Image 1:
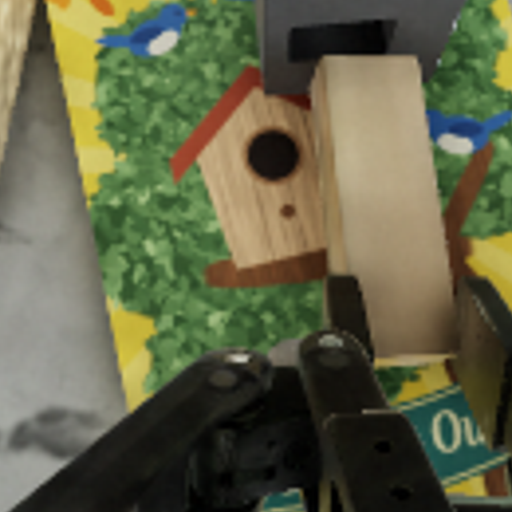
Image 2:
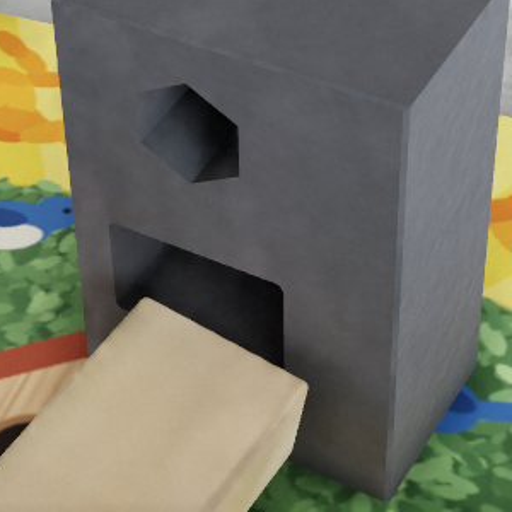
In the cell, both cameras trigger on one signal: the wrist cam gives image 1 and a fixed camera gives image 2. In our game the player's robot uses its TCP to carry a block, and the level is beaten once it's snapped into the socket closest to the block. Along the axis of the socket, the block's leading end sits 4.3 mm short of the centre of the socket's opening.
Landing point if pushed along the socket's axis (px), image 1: [359, 55]
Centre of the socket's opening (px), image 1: [340, 41]
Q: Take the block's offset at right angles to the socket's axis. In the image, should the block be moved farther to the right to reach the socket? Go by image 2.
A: No
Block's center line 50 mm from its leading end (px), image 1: [387, 259]
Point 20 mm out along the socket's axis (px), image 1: [351, 116]
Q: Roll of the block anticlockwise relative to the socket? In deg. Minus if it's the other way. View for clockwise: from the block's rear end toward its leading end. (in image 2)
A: -9
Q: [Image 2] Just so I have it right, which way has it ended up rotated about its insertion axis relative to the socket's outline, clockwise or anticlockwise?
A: Clockwise
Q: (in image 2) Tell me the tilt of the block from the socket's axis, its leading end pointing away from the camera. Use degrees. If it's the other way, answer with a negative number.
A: +1
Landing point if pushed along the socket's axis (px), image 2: [235, 350]
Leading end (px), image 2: [219, 372]
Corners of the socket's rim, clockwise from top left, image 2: [108, 221], [283, 286], [284, 373], [116, 306]
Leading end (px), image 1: [362, 70]
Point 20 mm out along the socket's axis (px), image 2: [116, 397]
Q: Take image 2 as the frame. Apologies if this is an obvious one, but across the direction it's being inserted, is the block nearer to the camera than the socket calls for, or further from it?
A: further
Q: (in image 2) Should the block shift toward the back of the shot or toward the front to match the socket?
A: Toward the front
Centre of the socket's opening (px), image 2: [196, 296]
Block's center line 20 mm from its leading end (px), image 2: [139, 473]
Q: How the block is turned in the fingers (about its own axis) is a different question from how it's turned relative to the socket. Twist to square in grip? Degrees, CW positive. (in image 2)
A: -9°
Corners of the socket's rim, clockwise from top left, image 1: [289, 27], [398, 18], [387, 54], [287, 62]
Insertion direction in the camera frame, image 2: [0.57, -0.59, 0.57]
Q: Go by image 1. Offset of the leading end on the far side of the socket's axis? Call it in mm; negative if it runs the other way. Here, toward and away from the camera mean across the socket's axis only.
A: +8
